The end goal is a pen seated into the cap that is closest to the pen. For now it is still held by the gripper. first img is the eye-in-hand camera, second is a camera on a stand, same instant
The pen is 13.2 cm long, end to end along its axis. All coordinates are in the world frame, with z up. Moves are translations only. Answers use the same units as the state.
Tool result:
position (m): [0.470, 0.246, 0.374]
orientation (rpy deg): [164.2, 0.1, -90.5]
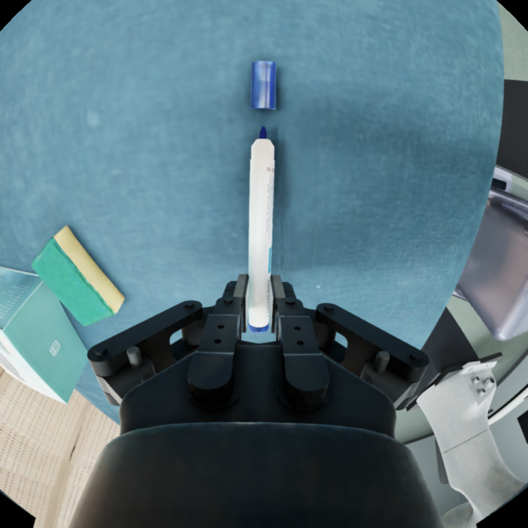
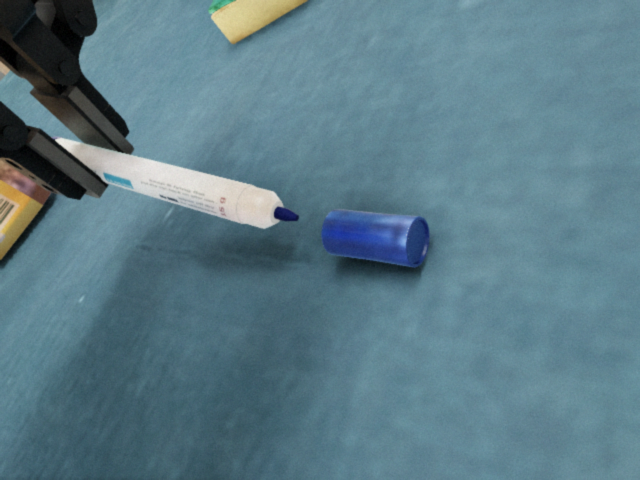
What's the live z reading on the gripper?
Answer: 0.374 m
